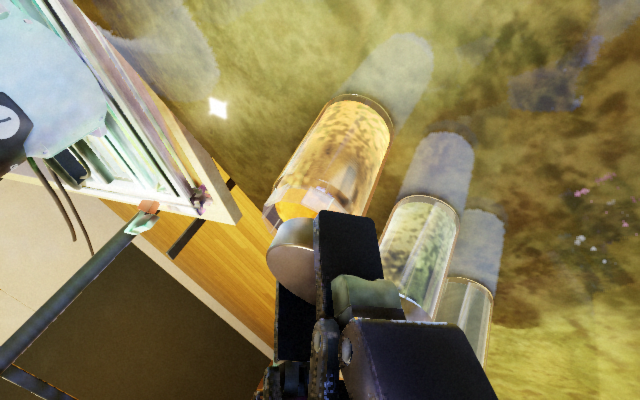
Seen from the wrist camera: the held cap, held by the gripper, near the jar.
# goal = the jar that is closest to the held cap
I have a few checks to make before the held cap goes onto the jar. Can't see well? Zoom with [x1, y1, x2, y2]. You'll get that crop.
[260, 130, 480, 350]
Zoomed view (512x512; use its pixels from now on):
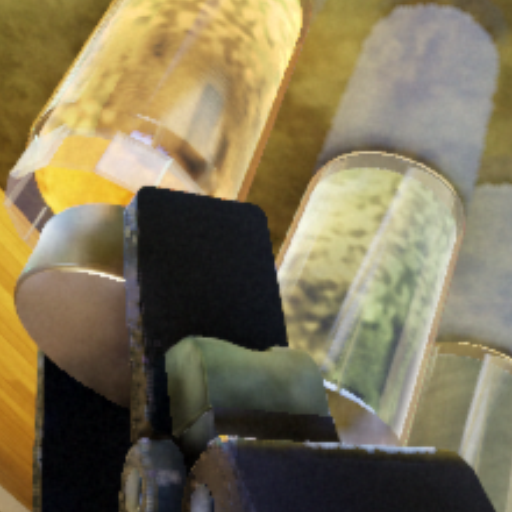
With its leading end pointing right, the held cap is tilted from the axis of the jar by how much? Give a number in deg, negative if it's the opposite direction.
-1
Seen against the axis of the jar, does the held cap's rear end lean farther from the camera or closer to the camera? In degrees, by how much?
1 deg closer
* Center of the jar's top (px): (99, 240)
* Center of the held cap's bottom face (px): (157, 292)
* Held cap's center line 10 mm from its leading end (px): (134, 339)
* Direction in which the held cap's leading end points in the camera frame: [0.40, -0.69, 0.61]
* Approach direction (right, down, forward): [0.41, -0.69, 0.60]
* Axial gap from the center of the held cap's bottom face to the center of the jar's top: 4 mm
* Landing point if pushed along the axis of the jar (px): (166, 275)
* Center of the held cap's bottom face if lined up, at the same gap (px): (89, 256)
